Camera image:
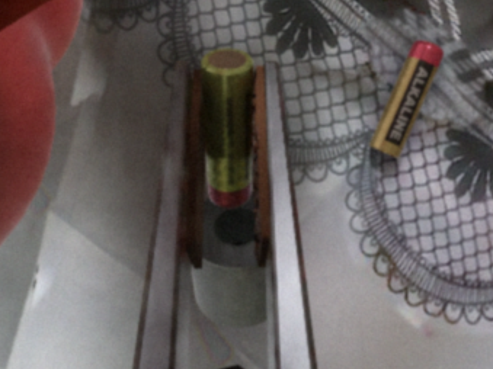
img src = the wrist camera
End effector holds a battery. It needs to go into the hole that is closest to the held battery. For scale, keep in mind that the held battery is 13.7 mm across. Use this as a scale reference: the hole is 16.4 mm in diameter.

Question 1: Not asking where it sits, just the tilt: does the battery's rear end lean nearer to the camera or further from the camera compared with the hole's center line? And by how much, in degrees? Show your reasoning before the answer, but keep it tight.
Leading end at [230, 198]
50 mm back along its center line: [227, 60]
If it were straight, that would be at [222, 62]
The difference has a component of 2.3 px further from the camera
At about 1.96 px/mm, that's 2.3 / 1.96 = 1.2 mm
Its rear end leans asin(1.2 / 50) = 1° that way, so its leading end points nearer to the camera
Final answer: 1° further

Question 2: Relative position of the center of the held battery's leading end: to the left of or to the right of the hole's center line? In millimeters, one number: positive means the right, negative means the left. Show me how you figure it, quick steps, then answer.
Leading end at [230, 198], hole at [237, 225]
Gap along the axis ≈ 14.7 mm
Pushed straight in, it lands at [231, 228]
Its miss has a component of 6.1 px to the left
Scale that way ≈ 2.97 px/mm
Offset = 6.1 / 2.97 = 2.1 mm
Final answer: -2.1

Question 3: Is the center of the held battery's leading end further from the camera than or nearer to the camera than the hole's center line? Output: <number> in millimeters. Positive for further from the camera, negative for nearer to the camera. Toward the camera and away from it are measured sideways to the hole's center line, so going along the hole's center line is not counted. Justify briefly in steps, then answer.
Leading end at [230, 198], hole at [237, 225]
Gap along the axis ≈ 14.7 mm
Pushed straight in, it lands at [231, 228]
Its miss has a component of 2.3 px nearer to the camera
Scale that way ≈ 2.27 px/mm
Offset = 2.3 / 2.27 = 1.0 mm
Final answer: -1.0

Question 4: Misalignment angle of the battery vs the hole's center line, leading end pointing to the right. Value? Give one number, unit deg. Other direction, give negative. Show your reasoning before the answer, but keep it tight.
Leading end at [230, 198]
50 mm back along its center line: [227, 60]
If it were straight, that would be at [222, 62]
The difference has a component of 4.7 px to the right
At about 3.86 px/mm, that's 4.7 / 3.86 = 1.2 mm
Its rear end leans asin(1.2 / 50) = 1° that way, so its leading end points to the left
Final answer: -1
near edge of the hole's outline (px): [238, 245]
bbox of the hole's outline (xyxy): [213, 208, 261, 245]
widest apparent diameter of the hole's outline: 49 px
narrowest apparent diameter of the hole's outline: 37 px
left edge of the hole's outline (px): [213, 227]
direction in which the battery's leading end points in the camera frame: [-0.04, 0.80, 0.59]
